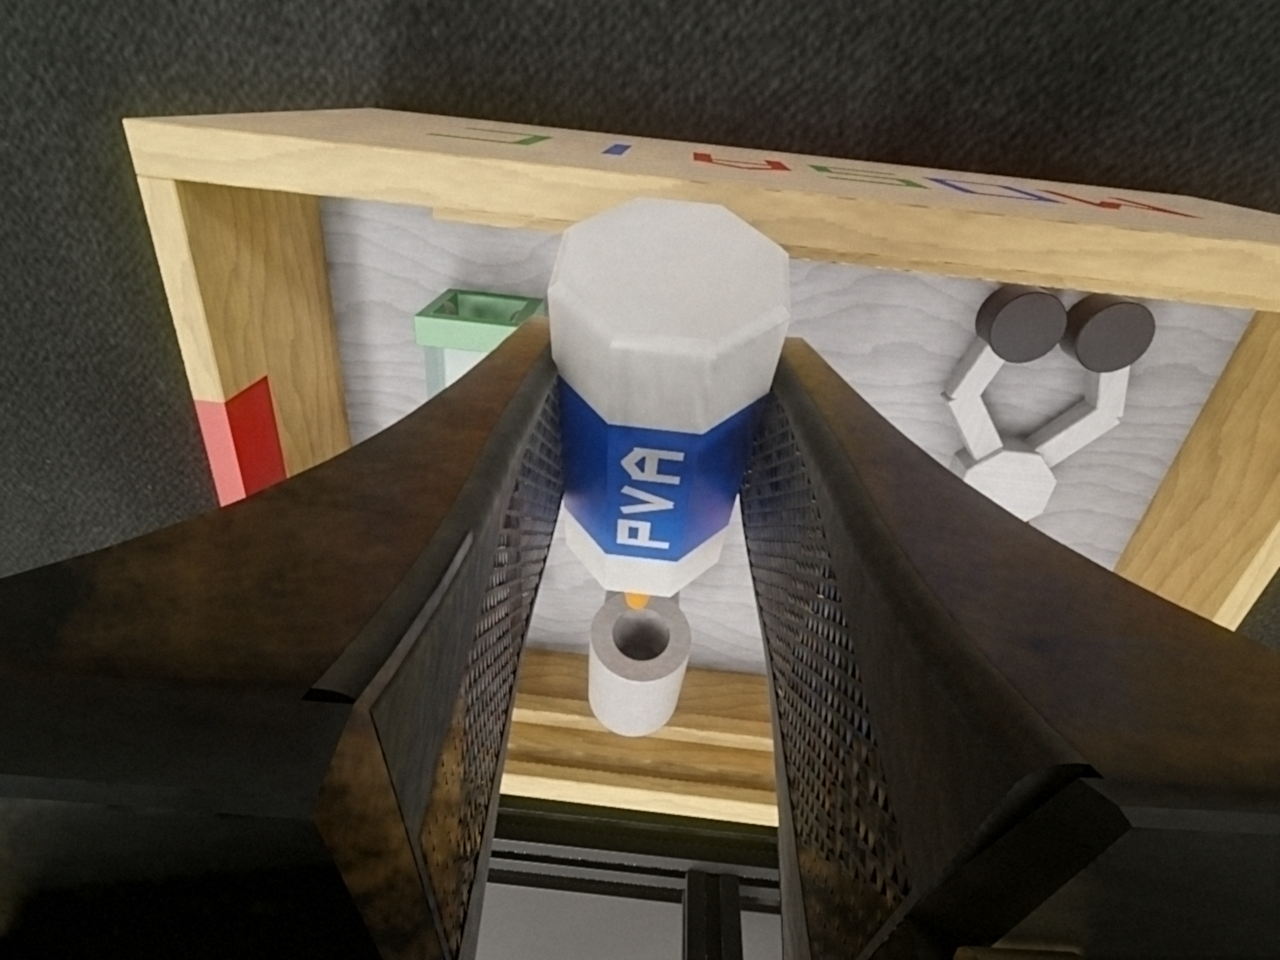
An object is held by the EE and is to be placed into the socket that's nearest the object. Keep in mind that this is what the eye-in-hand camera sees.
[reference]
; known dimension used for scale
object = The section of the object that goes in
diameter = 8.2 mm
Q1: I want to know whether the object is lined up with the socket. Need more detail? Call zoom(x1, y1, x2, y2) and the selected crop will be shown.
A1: zoom(560, 480, 780, 700)
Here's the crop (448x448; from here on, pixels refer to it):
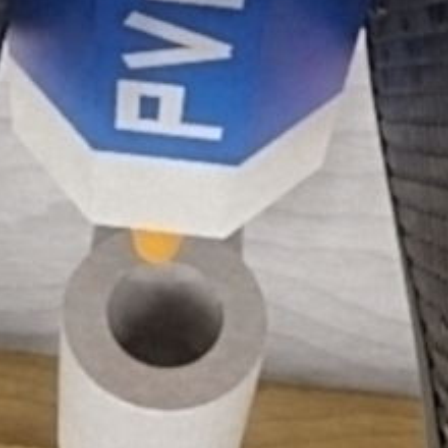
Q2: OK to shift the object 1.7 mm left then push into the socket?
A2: No. That move goes the wrong way. Tilt the object's back end 4.8° to the far side, pivoting on its leading end. Move the object 1.7 mm right. Then push it straight in.
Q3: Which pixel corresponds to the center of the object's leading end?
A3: (156,243)
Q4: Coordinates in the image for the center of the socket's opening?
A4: (165,313)
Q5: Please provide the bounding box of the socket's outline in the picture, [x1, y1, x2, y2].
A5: [106, 261, 224, 368]
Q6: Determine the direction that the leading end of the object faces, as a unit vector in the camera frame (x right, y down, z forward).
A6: [-0.05, 0.58, 0.81]
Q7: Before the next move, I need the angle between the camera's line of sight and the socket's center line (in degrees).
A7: 27.7°
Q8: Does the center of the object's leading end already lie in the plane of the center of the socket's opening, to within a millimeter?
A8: no
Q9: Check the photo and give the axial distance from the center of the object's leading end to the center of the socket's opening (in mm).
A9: 11.7 mm
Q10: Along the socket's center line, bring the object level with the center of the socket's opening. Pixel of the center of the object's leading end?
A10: (149,302)
